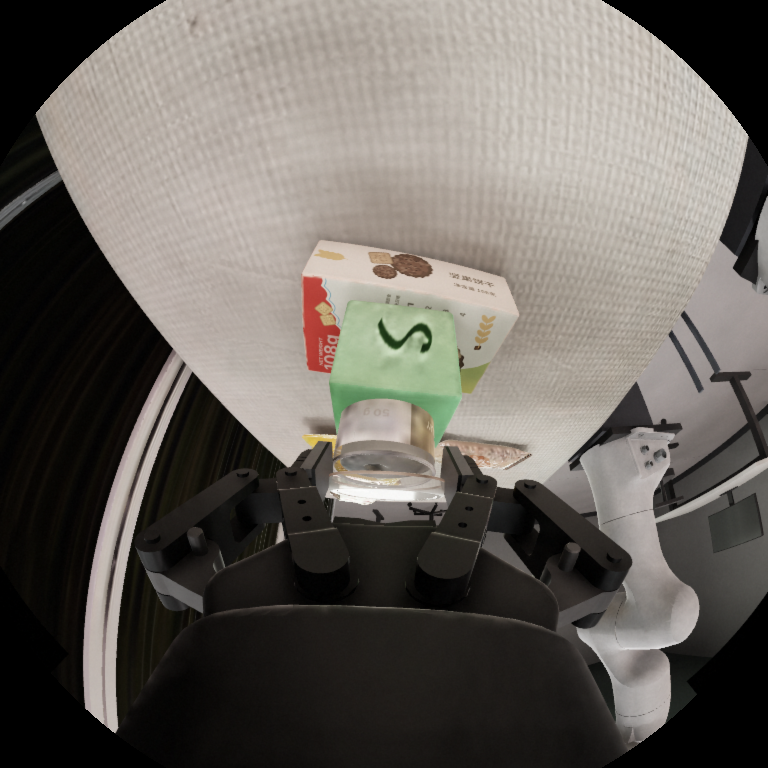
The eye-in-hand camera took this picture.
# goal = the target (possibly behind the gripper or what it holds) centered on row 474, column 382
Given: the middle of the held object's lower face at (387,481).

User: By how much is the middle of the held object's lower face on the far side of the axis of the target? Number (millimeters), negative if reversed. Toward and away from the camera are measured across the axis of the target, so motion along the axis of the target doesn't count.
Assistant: -6
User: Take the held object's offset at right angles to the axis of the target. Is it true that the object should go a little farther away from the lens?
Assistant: Yes
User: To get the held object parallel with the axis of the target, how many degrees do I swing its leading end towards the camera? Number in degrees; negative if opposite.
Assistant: -9
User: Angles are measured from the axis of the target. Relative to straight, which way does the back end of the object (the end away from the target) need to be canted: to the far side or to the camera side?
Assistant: Camera side
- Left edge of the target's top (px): (330,469)
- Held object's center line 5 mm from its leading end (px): (386,490)
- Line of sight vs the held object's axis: 82°
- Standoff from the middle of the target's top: 6 mm
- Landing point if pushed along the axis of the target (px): (388,471)
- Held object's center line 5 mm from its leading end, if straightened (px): (386,490)
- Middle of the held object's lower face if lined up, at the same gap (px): (382,484)
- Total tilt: 9°
